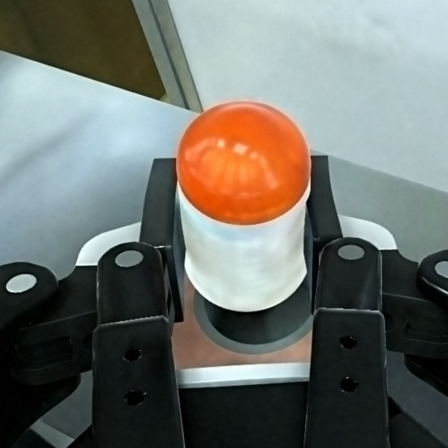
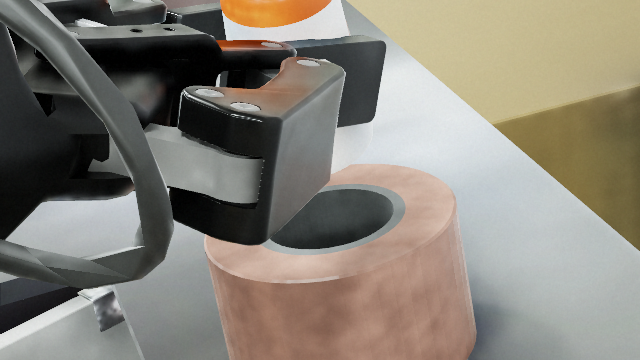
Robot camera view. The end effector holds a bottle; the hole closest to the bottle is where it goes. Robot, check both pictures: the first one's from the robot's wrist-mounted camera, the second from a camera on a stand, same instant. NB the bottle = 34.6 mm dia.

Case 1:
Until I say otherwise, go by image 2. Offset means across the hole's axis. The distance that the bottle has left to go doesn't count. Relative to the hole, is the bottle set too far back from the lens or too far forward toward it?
Too far forward toward the lens, 1.3 mm.
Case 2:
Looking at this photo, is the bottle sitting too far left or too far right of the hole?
It's sitting too far left.
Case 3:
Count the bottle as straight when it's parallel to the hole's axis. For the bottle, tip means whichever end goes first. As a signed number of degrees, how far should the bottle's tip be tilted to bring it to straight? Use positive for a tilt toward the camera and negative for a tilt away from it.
+12.7°
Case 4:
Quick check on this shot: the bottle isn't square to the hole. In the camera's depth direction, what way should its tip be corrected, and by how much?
Toward the camera, 12.7°
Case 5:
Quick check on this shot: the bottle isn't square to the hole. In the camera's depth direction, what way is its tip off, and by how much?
Away from the camera, 12.7°
